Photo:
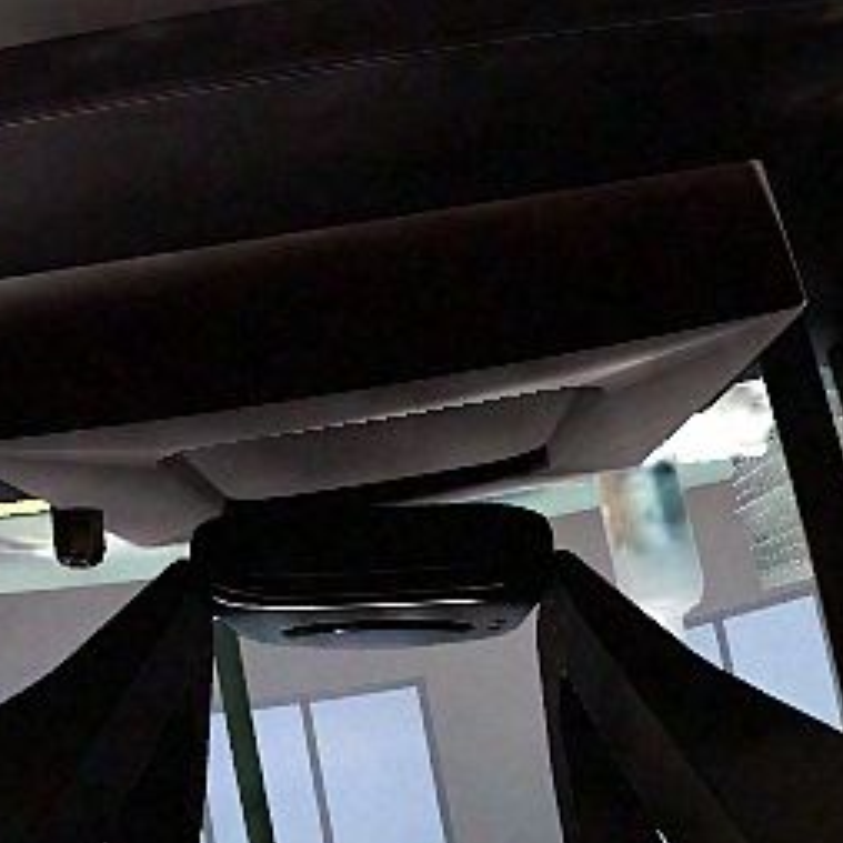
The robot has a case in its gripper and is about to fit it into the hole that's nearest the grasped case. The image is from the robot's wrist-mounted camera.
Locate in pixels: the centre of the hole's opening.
[387, 469]
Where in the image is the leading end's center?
[374, 546]
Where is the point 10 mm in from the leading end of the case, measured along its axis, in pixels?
[377, 628]
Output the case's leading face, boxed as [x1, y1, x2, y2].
[177, 493, 559, 580]
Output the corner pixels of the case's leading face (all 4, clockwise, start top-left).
[177, 505], [559, 493], [517, 571], [244, 580]
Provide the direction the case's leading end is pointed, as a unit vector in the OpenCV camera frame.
[-0.04, -0.86, 0.51]
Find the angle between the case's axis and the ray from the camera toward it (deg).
78.4
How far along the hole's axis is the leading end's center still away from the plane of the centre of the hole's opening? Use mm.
8.7 mm
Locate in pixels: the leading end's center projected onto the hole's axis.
[399, 540]
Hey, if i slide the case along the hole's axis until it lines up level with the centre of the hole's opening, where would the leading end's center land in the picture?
[363, 477]
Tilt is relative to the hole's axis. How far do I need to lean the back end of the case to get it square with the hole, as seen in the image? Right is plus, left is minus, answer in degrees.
7.5°
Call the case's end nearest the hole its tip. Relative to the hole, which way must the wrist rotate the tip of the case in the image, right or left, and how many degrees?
Left, 7.5 degrees
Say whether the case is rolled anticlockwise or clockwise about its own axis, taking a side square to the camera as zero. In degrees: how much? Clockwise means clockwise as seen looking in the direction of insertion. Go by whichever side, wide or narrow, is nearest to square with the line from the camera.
1.6° anticlockwise
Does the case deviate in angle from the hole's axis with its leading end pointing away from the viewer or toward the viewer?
Away
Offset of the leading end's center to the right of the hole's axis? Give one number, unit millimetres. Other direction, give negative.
-3.0
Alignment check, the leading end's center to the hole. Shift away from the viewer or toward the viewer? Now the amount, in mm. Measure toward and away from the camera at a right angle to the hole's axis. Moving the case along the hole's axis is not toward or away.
2.5 mm toward
